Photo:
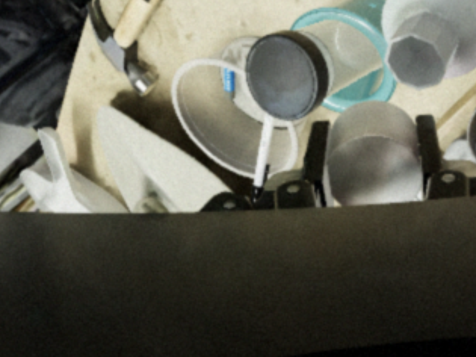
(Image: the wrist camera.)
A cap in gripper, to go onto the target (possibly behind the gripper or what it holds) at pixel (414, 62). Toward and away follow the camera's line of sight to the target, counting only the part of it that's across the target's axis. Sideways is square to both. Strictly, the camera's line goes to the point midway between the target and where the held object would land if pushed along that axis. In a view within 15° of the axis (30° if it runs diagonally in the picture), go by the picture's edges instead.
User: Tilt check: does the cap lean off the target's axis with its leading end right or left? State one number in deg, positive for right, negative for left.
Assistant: -14
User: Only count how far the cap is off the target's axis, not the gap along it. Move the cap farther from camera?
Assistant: No
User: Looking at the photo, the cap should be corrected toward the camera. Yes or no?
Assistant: Yes
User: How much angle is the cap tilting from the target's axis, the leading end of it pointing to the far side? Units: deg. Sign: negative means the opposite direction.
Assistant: 18
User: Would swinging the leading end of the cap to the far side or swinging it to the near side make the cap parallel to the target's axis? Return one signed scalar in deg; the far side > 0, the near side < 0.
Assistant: -18
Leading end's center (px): (374,139)
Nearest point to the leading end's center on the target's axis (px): (380,117)
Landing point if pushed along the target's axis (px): (408,83)
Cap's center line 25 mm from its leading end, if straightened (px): (347,184)
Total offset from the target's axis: 11.1 mm
